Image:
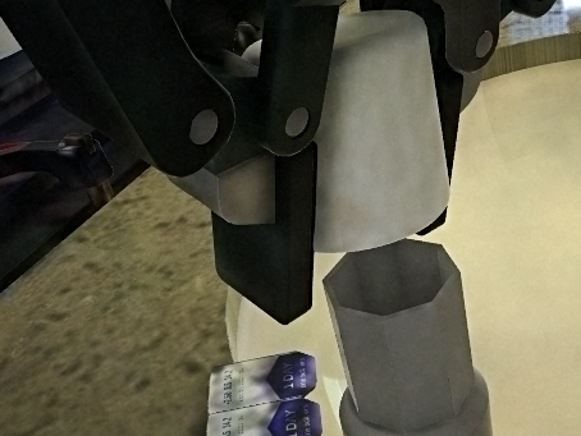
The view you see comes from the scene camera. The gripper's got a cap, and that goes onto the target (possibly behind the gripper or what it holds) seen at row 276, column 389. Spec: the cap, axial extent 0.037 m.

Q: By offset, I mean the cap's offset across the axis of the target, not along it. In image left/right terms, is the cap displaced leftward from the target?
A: Yes
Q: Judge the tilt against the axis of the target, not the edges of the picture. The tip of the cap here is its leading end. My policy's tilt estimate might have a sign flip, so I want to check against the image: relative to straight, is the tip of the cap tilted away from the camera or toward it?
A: The tip is tilted toward the camera.
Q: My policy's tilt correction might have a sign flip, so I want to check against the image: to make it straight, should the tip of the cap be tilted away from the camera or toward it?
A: The tip should be tilted away from the camera.
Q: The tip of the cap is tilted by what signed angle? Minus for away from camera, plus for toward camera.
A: +8°
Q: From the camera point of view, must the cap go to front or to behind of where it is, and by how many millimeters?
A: To behind, 5 mm
